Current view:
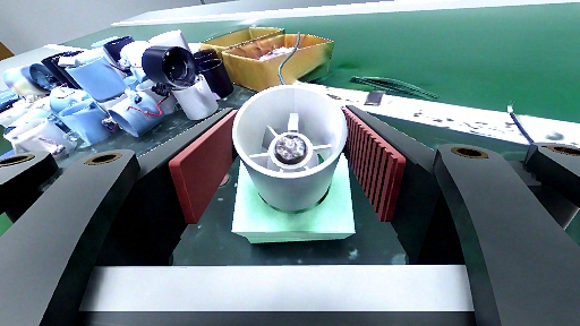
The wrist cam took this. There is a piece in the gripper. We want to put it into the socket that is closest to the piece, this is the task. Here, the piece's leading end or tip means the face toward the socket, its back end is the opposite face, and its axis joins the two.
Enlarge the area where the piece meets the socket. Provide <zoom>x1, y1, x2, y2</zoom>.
<zoom>210, 100, 380, 270</zoom>
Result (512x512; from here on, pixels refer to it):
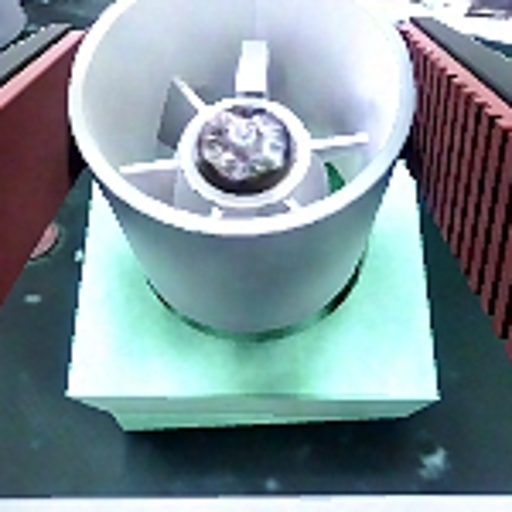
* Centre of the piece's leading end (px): [248, 218]
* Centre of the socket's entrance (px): [252, 225]
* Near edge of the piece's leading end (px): [262, 331]
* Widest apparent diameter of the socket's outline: 234 px
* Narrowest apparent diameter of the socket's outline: 216 px
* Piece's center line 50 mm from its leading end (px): [241, 94]
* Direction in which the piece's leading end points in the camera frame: [0.03, 0.47, 0.88]
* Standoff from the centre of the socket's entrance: 3 mm
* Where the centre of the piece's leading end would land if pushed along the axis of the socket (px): [249, 223]
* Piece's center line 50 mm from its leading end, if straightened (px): [234, 107]
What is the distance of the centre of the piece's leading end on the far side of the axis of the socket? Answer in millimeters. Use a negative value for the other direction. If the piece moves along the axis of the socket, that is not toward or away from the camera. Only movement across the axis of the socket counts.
0
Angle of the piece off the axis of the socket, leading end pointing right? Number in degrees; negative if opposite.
-2
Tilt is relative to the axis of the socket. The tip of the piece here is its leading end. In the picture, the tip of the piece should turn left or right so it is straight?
right
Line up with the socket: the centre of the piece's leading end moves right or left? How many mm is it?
Right, 1 mm
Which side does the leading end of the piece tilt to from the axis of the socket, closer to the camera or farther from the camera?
Closer
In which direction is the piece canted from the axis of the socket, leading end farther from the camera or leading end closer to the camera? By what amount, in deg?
Closer, 3°
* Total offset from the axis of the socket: 1 mm
